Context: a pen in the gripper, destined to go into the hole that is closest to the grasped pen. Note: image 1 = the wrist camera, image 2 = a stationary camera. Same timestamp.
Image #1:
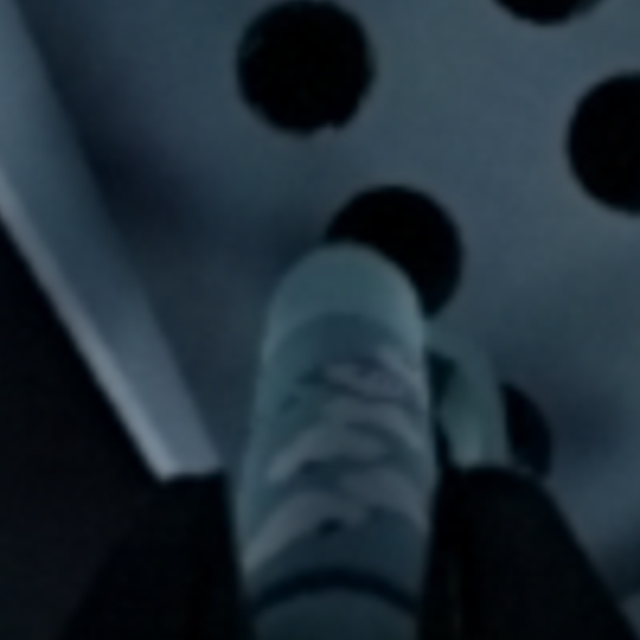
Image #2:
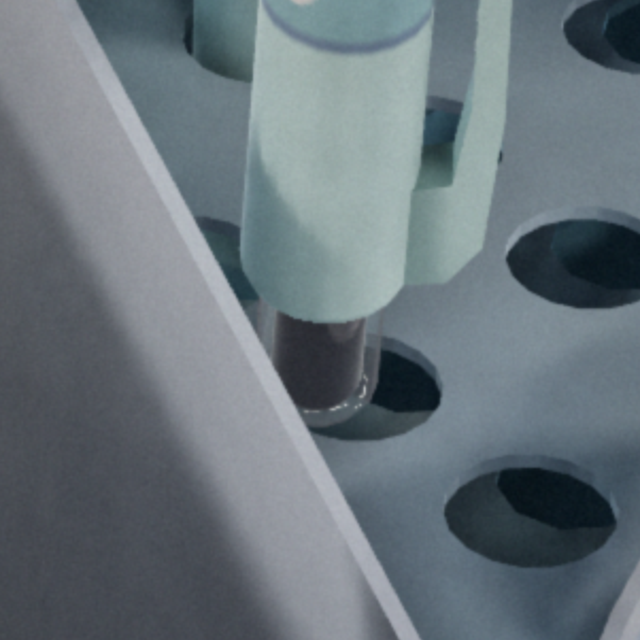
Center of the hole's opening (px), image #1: (392, 258)
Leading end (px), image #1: (345, 287)
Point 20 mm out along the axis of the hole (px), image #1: (394, 277)
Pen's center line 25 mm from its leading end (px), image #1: (343, 358)
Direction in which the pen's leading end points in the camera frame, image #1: [0.01, 0.00, 1.00]
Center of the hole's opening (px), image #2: (356, 387)
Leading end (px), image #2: (314, 393)
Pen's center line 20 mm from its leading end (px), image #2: (331, 181)
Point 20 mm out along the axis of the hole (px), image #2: (363, 156)
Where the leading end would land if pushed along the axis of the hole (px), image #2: (313, 418)
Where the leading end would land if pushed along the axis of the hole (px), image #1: (346, 285)

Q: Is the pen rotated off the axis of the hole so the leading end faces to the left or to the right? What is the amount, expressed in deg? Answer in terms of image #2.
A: 2 degrees left

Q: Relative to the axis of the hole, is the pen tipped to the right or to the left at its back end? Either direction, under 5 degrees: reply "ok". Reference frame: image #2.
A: ok

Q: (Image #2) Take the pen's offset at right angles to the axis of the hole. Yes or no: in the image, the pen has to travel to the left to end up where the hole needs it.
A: No

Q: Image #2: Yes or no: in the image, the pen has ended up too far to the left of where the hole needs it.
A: Yes

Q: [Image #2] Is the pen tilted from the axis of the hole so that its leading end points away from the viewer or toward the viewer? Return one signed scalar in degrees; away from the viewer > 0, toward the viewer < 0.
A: 6

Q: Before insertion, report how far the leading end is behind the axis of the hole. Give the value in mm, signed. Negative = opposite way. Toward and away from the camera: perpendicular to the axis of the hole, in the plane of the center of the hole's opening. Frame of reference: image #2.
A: -3.3

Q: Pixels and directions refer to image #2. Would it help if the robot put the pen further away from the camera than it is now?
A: Yes

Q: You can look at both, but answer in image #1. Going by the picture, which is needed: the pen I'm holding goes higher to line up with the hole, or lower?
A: higher

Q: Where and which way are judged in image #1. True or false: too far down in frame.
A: True
